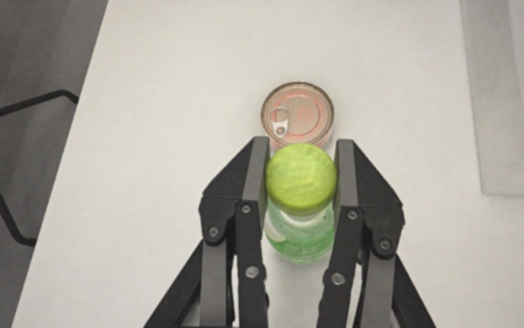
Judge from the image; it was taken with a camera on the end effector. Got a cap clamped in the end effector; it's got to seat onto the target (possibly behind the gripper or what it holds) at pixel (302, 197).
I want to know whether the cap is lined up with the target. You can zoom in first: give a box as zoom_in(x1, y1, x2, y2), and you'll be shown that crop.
zoom_in(260, 140, 390, 270)
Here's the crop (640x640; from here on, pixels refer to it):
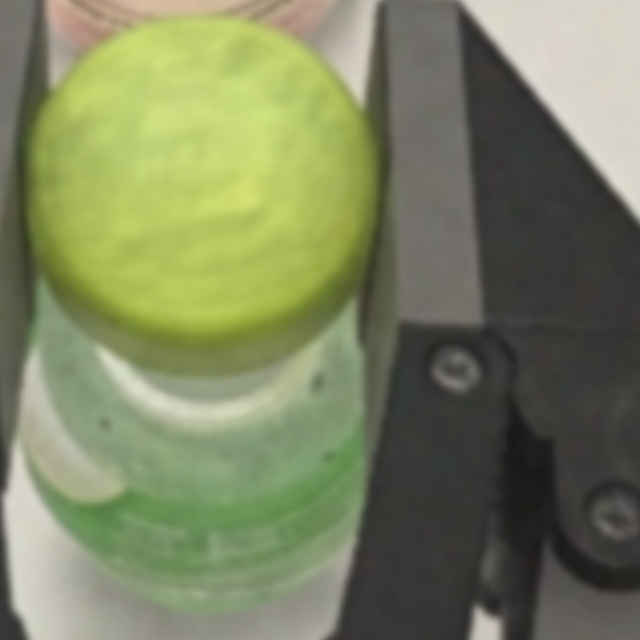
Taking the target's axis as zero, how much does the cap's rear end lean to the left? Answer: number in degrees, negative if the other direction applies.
0
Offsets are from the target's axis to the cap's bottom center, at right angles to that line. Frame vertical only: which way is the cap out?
Toward the bottom
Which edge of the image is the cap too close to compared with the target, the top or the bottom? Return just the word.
bottom
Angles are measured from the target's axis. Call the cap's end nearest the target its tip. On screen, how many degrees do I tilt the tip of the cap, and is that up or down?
5°, up
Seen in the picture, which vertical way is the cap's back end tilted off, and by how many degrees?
Up, 5°
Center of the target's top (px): (206, 283)
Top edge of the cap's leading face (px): (195, 56)
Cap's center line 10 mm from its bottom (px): (199, 172)
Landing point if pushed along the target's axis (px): (209, 333)
